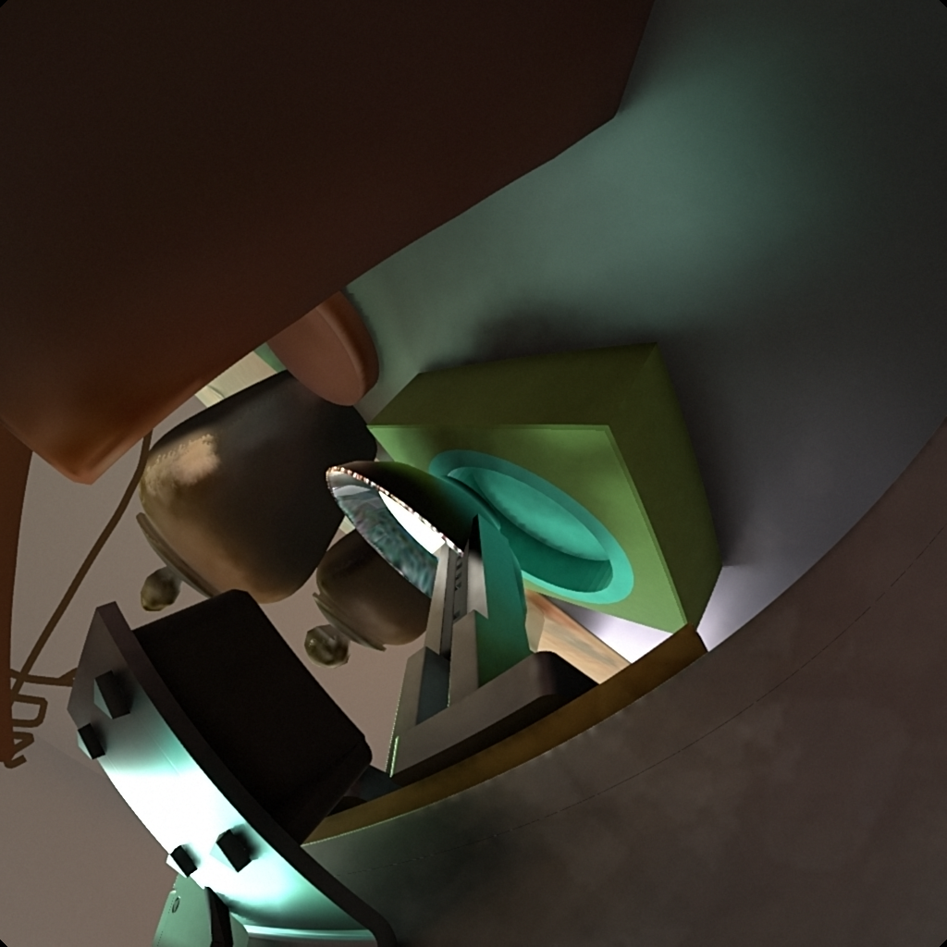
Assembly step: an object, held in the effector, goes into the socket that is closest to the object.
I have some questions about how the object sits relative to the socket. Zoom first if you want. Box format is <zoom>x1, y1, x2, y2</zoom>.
<zoom>260, 320, 680, 740</zoom>
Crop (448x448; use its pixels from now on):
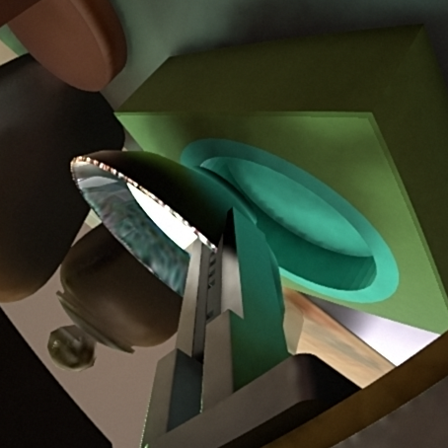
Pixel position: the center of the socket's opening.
[282, 230]
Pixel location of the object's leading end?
[221, 197]
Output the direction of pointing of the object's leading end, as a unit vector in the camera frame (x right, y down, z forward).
[0.60, -0.68, 0.41]
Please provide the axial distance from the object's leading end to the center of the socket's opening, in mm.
5.9 mm
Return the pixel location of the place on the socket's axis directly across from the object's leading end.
[273, 243]
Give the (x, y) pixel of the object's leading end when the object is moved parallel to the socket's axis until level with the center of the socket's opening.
[231, 184]
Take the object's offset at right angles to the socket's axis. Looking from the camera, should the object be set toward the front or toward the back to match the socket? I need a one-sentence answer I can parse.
It should be set toward the back.
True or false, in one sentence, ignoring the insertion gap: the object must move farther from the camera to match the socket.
True, it must move farther from the camera.
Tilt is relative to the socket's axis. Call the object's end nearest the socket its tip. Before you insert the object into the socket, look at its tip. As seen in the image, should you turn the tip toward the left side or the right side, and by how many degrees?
The left side, 3.1 degrees
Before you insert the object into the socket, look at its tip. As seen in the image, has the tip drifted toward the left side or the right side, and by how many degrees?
The right side, 3.1 degrees
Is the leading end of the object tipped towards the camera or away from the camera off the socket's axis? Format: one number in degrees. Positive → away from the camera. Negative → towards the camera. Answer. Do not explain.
0.3
